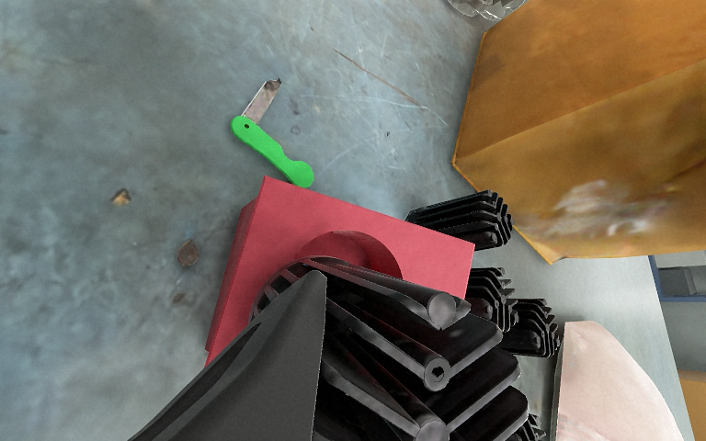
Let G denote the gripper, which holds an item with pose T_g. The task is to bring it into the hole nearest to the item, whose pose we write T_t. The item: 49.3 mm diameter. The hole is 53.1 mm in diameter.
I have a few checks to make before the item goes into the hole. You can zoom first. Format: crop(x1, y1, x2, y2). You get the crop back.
crop(90, 51, 480, 441)
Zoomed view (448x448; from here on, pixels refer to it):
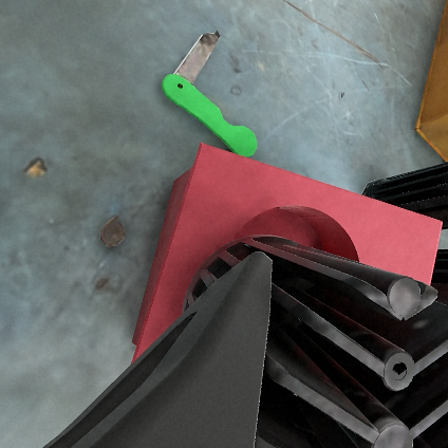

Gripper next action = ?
Shift the item 1.29 cm right and 0.82 cm up in the image. Then push it straight in.
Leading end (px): (260, 309)
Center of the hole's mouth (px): (293, 279)
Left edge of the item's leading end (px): (181, 316)
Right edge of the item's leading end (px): (328, 303)
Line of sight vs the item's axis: 19 degrees
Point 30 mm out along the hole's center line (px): (326, 298)
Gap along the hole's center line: 0.42 cm
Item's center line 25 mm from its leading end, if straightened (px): (279, 332)
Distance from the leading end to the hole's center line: 1.53 cm
